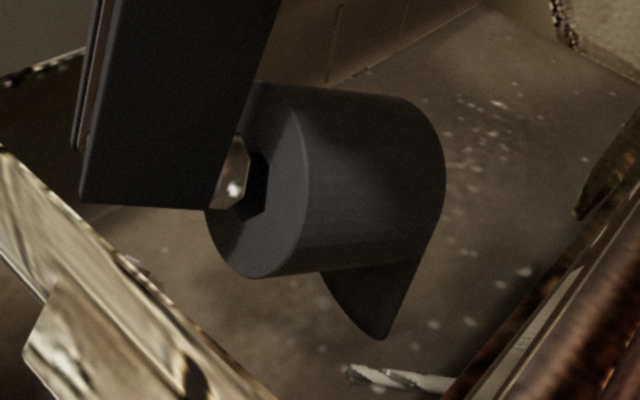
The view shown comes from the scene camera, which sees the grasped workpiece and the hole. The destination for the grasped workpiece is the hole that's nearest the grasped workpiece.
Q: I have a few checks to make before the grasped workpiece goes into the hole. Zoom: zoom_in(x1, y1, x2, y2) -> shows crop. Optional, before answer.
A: zoom_in(170, 60, 350, 240)
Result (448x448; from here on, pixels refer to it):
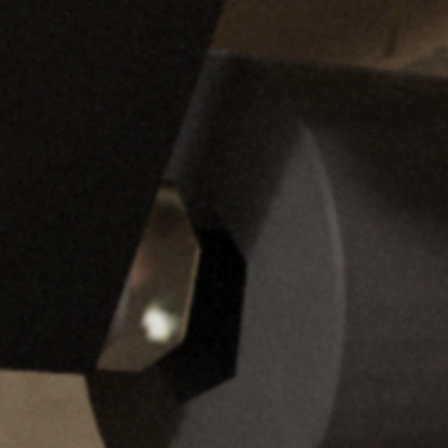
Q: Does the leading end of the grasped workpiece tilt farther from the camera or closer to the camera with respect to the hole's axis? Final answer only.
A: Closer
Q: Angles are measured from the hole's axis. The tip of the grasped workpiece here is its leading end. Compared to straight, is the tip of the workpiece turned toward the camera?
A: Yes
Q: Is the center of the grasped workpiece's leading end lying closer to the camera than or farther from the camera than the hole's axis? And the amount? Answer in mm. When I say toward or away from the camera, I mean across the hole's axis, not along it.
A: Farther, 3 mm
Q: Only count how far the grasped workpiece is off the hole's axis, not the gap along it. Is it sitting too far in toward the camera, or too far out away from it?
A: Too far out away from it
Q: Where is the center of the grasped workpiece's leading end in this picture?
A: [163, 278]
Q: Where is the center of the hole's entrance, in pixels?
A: [190, 299]
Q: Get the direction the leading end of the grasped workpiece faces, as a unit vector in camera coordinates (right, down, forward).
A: [0.85, 0.09, 0.52]
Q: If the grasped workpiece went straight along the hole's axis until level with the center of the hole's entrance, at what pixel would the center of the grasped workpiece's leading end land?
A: [175, 278]
